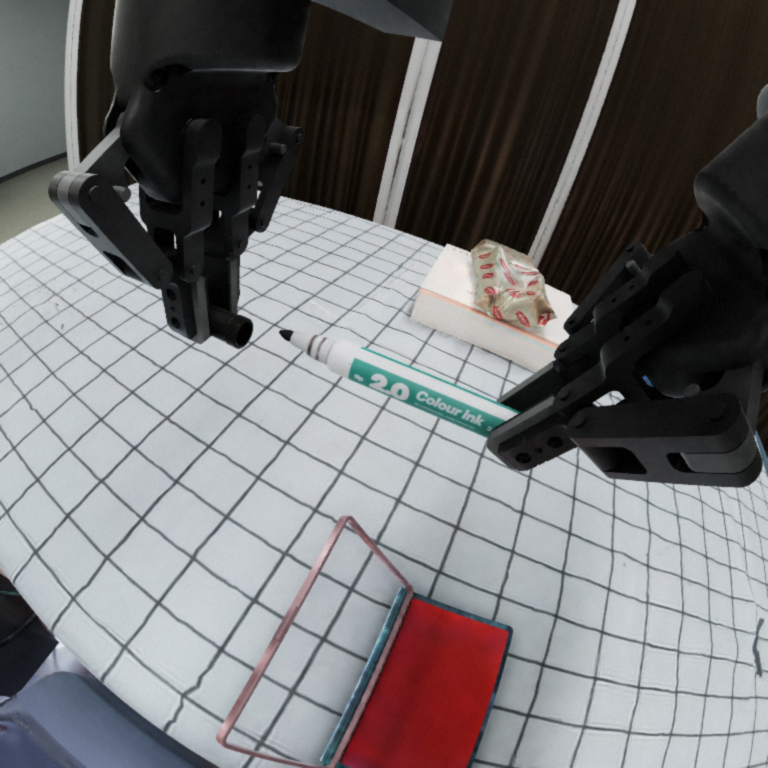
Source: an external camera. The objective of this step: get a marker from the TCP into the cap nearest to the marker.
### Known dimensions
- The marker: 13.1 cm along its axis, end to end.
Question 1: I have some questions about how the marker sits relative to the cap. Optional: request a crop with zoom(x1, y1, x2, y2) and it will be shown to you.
zoom(220, 280, 340, 400)
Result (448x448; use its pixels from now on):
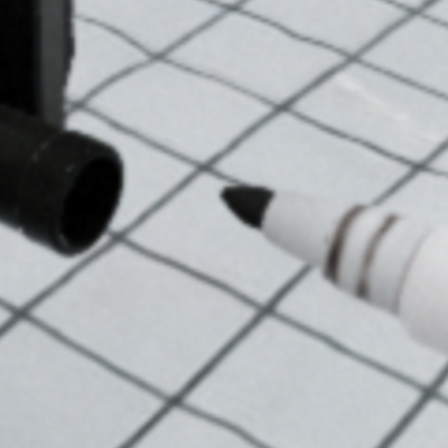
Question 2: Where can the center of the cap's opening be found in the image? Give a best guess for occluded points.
[90, 202]
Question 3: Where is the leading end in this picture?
[222, 192]
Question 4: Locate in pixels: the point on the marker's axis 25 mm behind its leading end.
[392, 262]
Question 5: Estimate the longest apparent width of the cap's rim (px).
97 px
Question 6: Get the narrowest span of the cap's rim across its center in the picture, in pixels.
48 px
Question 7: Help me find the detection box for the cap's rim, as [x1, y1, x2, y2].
[61, 156, 119, 247]
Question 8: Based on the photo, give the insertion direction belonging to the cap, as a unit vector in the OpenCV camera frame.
[-0.91, -0.38, 0.14]
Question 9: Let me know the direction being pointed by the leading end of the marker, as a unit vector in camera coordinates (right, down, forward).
[-0.92, -0.38, 0.12]
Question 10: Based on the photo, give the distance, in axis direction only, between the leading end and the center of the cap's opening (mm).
16.9 mm
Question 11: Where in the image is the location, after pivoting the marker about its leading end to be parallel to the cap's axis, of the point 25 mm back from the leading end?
[391, 262]
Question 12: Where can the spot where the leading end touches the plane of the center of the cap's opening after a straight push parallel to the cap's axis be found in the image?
[118, 149]
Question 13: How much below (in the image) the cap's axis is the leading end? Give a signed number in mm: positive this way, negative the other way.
-7.8
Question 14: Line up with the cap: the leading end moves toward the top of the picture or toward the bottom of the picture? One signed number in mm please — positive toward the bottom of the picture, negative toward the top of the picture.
7.8
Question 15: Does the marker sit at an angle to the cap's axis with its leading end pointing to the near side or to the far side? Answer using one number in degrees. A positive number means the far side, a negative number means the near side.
-1.7
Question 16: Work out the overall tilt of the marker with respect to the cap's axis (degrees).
1.7°
